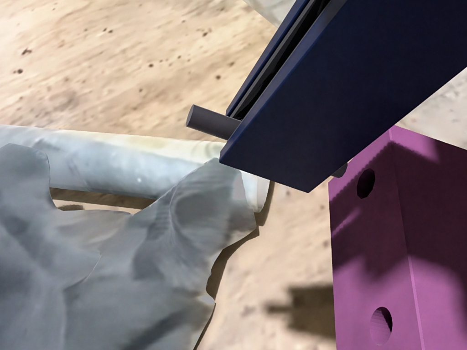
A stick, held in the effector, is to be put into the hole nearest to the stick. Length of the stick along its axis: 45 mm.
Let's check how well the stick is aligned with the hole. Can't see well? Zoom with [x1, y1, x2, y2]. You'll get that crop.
[320, 130, 420, 230]
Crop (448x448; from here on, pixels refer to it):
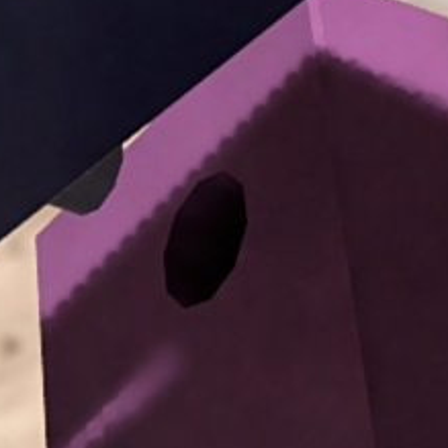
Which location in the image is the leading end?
(96, 170)
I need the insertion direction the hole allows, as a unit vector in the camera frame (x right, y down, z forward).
[0.93, 0.26, 0.26]
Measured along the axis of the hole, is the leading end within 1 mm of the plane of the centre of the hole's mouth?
No
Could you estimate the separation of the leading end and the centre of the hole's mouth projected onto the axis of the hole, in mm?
10.5 mm
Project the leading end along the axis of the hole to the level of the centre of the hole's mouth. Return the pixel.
(241, 214)
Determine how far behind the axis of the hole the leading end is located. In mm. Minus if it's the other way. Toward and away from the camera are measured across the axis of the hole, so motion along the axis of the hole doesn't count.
-3.5
